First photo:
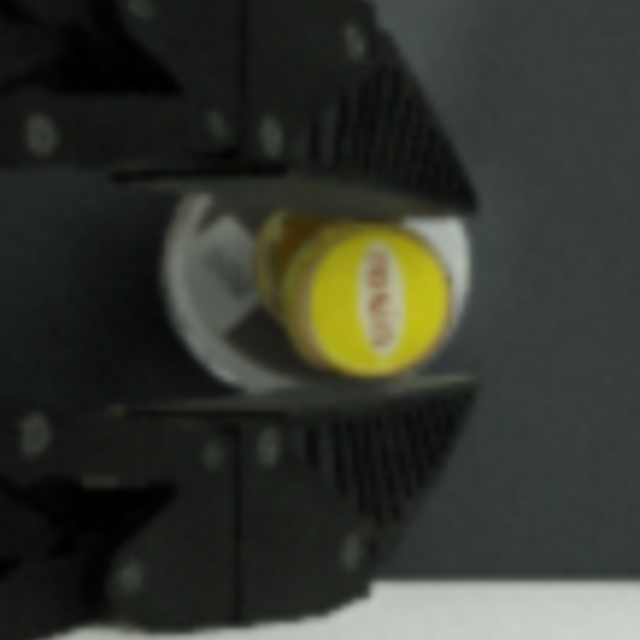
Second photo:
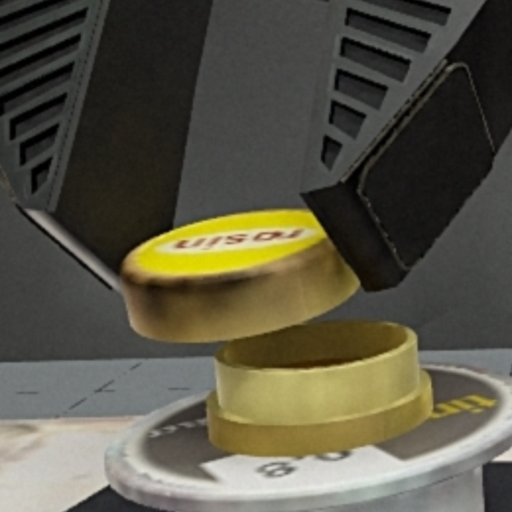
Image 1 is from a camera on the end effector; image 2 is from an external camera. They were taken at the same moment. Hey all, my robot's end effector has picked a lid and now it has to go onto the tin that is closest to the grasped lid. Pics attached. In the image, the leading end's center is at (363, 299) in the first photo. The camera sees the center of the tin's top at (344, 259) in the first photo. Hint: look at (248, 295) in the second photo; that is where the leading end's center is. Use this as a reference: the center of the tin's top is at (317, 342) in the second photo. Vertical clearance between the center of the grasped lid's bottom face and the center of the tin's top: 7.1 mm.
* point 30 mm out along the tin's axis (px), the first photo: (380, 243)
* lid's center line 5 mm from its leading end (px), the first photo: (373, 299)
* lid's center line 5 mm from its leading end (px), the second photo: (241, 260)
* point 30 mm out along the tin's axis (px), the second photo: (301, 121)
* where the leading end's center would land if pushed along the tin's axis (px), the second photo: (253, 347)
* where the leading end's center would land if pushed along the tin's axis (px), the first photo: (355, 302)

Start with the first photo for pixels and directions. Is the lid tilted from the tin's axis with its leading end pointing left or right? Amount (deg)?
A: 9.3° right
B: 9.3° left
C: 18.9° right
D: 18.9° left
B

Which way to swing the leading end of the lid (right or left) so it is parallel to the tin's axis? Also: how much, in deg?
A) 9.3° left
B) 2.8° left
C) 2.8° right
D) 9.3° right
D

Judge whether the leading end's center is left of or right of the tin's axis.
right

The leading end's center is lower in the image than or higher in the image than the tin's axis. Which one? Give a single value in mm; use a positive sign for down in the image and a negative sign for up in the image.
8.2

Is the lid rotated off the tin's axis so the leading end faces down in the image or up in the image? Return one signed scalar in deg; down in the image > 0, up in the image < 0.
-2.2

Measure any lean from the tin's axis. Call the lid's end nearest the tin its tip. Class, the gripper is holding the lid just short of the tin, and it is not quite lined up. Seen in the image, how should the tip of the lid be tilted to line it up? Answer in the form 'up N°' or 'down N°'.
down 2.2°

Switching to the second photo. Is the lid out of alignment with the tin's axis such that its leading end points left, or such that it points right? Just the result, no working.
right

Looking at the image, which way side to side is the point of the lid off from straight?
Right
